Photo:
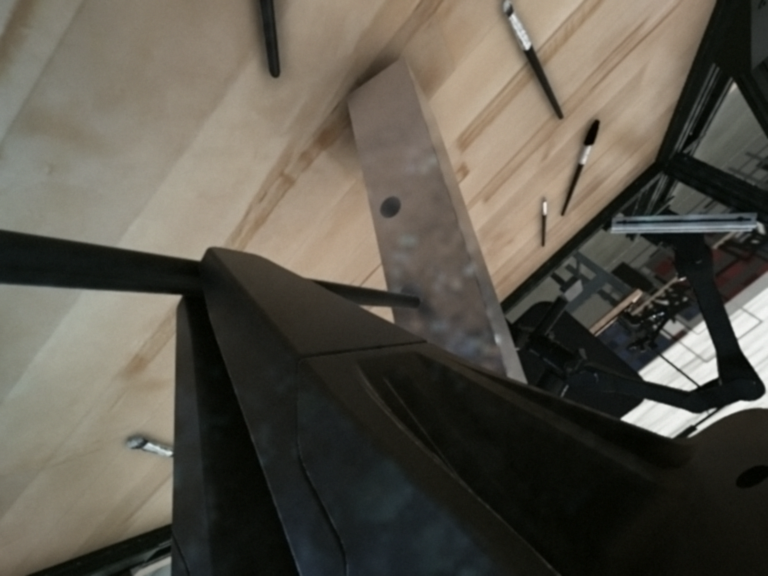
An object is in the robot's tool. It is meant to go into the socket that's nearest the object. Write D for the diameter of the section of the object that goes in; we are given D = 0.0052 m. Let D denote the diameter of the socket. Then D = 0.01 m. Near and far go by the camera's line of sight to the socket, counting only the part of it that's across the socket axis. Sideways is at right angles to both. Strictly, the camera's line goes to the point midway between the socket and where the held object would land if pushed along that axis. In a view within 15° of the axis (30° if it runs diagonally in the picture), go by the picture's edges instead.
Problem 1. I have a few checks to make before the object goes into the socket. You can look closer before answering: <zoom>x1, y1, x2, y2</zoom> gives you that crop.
<zoom>370, 250, 470, 350</zoom>
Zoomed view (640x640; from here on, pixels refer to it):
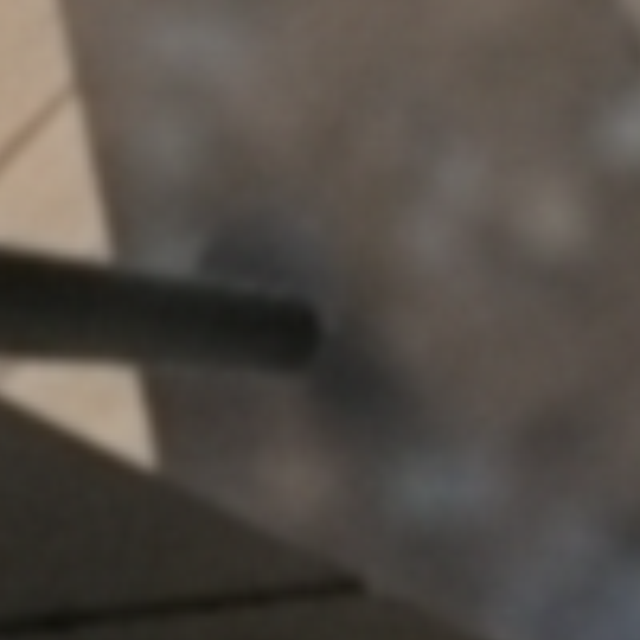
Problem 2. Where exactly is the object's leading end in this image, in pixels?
(302, 335)
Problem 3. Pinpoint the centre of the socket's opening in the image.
(265, 291)
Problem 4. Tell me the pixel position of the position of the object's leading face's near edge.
(333, 351)
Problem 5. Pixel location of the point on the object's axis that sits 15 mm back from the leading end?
(164, 321)
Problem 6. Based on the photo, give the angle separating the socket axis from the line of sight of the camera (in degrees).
28
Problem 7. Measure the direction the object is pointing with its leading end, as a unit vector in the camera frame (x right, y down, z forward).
[0.56, 0.09, 0.82]
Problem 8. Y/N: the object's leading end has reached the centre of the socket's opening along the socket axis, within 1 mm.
Yes
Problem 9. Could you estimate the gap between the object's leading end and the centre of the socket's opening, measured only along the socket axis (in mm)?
0.6
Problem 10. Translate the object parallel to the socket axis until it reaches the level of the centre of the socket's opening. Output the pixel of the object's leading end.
(306, 337)
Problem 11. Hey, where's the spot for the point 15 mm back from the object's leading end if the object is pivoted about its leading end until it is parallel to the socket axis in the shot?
(188, 277)
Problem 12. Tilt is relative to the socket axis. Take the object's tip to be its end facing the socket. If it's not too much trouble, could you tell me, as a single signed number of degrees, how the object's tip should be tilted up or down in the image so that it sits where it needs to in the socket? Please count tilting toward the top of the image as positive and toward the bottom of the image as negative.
-10°
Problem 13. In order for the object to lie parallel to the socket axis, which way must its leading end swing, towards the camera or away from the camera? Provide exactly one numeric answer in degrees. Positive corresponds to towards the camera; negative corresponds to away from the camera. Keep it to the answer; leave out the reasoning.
-1
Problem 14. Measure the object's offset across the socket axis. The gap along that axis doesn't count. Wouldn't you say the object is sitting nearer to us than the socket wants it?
Yes
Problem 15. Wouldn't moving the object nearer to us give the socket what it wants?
No
